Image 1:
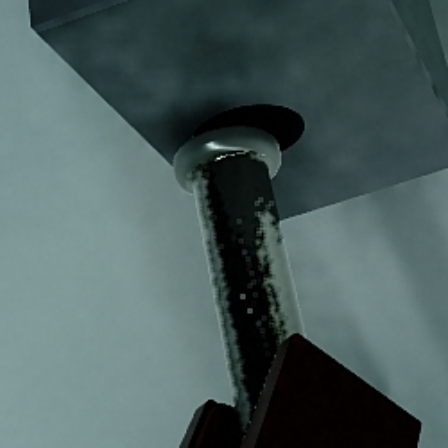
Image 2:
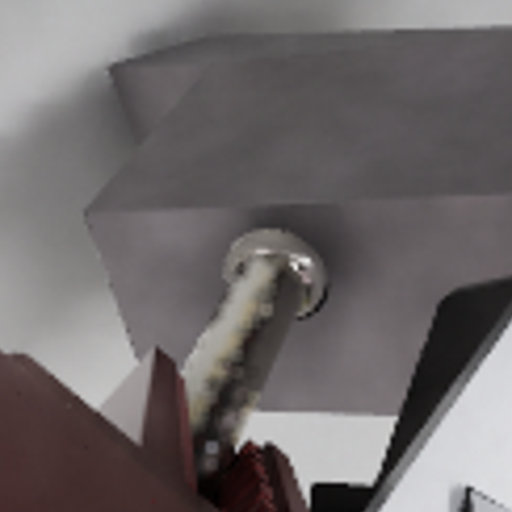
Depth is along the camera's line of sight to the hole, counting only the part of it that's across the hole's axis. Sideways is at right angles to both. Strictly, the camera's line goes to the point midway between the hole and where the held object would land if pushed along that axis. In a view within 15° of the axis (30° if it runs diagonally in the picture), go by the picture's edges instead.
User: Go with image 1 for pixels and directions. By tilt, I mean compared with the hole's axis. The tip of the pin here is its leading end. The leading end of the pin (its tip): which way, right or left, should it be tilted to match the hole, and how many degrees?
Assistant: Right, 2°

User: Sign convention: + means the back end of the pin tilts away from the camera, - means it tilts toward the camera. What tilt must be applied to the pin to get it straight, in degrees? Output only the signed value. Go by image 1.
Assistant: +3

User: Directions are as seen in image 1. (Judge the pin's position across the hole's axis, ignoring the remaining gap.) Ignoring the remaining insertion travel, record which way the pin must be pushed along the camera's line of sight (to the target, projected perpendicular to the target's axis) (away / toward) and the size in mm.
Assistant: Away, 1 mm

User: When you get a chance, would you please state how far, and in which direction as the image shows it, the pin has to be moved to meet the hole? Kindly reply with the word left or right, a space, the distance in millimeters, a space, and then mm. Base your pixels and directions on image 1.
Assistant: right 4 mm

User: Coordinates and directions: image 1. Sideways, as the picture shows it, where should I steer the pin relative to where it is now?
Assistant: Further right
